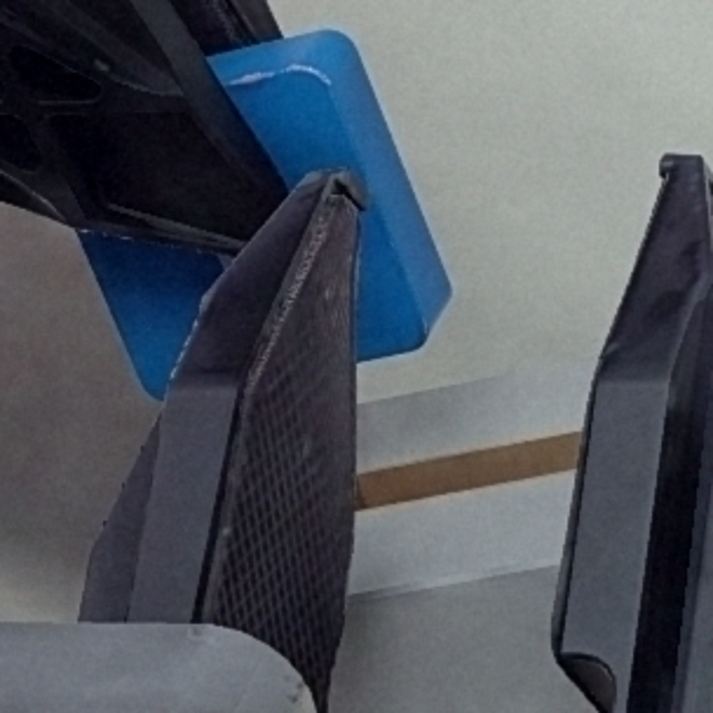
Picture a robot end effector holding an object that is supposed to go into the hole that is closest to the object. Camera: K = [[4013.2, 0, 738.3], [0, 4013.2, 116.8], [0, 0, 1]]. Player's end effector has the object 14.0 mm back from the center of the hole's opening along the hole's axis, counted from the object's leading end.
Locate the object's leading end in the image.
(305, 357)
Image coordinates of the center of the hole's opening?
(487, 467)
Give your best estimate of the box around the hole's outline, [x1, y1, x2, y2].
[323, 416, 652, 517]
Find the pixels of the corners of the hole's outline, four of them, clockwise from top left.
(355, 474), (652, 416), (626, 459), (323, 517)
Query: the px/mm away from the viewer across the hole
3.4
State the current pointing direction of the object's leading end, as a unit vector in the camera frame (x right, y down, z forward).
[0.32, 0.88, 0.34]
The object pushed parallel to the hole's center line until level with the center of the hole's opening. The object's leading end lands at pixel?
(349, 480)
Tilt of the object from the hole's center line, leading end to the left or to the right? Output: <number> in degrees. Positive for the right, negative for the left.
2.3
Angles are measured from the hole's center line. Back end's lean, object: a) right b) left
b
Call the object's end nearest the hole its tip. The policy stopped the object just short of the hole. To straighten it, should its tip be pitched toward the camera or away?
Its tip should be pitched toward the camera.
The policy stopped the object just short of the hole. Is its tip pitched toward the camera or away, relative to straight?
Its tip is pitched away from the camera.
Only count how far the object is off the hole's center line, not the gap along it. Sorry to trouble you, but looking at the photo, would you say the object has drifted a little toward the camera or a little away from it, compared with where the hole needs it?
away
